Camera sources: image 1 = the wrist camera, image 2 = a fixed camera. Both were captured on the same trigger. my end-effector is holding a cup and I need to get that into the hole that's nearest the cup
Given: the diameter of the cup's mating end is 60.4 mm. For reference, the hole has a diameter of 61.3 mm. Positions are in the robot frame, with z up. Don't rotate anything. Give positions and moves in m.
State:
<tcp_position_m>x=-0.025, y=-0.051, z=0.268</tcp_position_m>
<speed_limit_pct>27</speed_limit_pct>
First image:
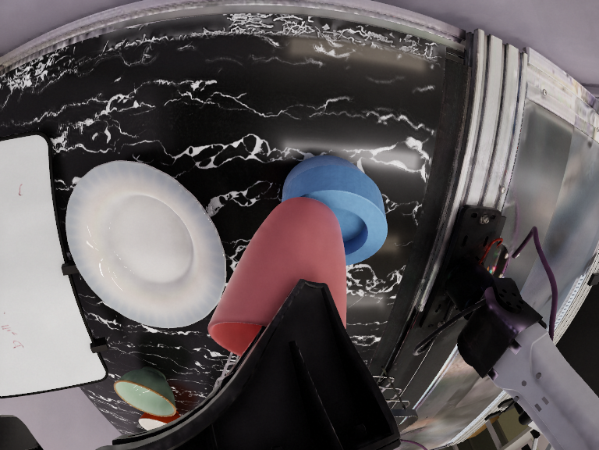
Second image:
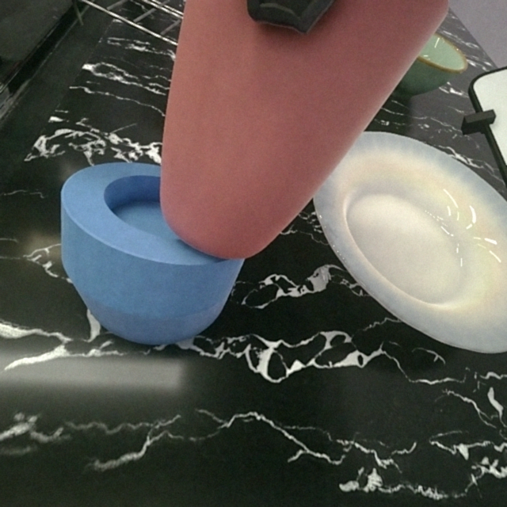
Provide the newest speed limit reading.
27%
